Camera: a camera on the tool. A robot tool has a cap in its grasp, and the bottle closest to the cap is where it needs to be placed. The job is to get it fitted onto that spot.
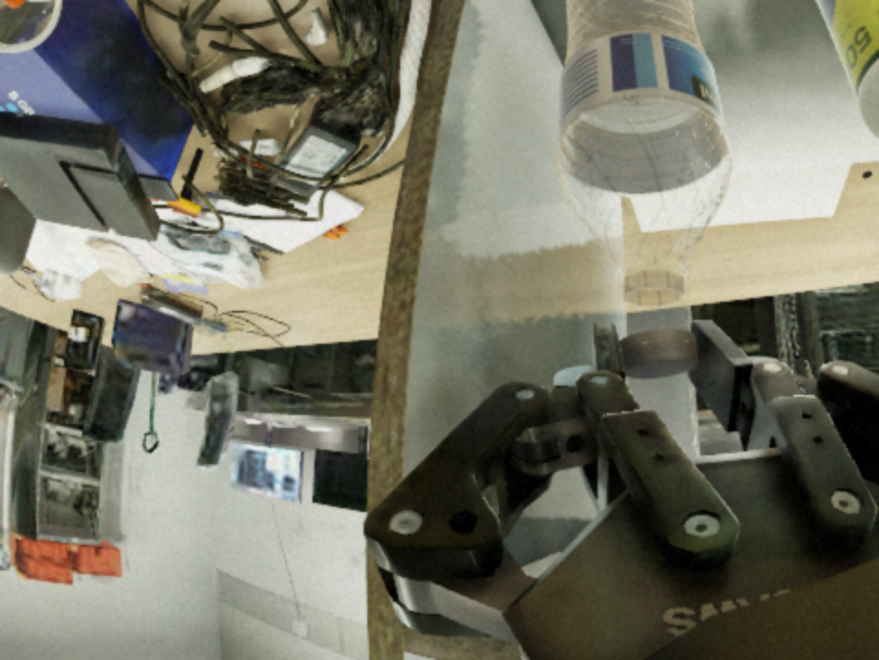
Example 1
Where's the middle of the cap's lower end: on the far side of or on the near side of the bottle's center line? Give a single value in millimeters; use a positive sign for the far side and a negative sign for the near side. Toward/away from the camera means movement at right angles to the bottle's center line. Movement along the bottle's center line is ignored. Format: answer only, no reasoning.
0
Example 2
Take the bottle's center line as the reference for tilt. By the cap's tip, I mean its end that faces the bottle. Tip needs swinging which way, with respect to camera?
Toward the camera.
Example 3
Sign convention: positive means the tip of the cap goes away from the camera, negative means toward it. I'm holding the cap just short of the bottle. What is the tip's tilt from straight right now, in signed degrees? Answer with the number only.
2
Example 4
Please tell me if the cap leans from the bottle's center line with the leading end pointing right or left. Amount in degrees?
4 degrees left
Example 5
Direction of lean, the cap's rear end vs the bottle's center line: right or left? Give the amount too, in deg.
4 degrees right
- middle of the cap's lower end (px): [655, 341]
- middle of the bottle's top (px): [653, 297]
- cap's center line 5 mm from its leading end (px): [657, 356]
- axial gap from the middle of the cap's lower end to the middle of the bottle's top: 15 mm
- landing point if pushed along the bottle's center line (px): [653, 297]
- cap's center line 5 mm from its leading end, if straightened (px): [656, 356]
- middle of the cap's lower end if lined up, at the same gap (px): [655, 342]
